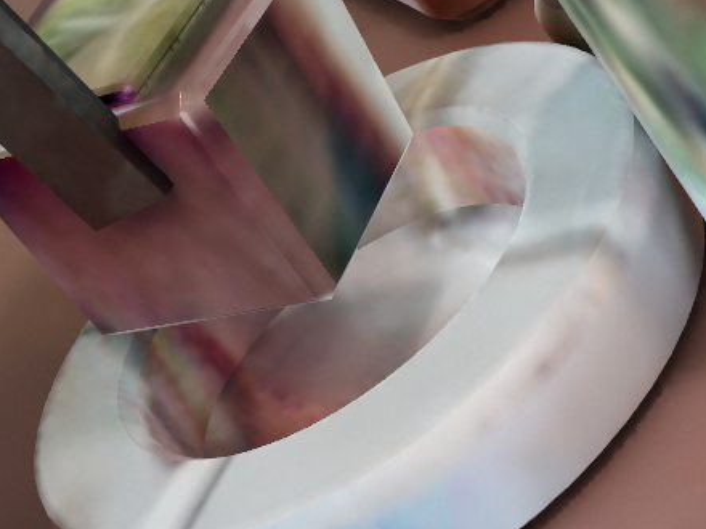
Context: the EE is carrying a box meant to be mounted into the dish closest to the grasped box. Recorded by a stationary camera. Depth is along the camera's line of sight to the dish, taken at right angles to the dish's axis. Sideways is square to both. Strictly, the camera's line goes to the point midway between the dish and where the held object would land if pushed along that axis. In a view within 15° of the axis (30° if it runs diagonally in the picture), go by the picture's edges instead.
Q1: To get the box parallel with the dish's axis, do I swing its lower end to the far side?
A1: no

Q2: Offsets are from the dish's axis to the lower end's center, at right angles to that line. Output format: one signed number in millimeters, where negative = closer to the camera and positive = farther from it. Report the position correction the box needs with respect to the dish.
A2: -6

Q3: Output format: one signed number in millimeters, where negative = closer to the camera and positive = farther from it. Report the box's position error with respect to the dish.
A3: 6

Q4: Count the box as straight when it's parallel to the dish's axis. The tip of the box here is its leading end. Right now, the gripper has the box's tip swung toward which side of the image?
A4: Left

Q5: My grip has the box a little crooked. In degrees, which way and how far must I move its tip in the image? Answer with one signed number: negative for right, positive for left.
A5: -4.1°

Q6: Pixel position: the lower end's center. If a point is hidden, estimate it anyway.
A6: (262, 246)

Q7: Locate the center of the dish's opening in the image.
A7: (319, 275)

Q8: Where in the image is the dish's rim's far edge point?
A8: (255, 196)

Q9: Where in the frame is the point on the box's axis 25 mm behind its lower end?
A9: (204, 160)

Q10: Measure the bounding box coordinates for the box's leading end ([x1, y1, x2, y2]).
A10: [108, 150, 416, 340]

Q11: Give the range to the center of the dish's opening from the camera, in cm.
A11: 54.4 cm

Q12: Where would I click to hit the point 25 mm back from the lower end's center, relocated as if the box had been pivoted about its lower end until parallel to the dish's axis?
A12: (196, 164)

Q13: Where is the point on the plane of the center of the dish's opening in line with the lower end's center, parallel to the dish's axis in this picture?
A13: (291, 283)

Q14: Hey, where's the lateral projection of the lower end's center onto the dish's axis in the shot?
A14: (289, 238)
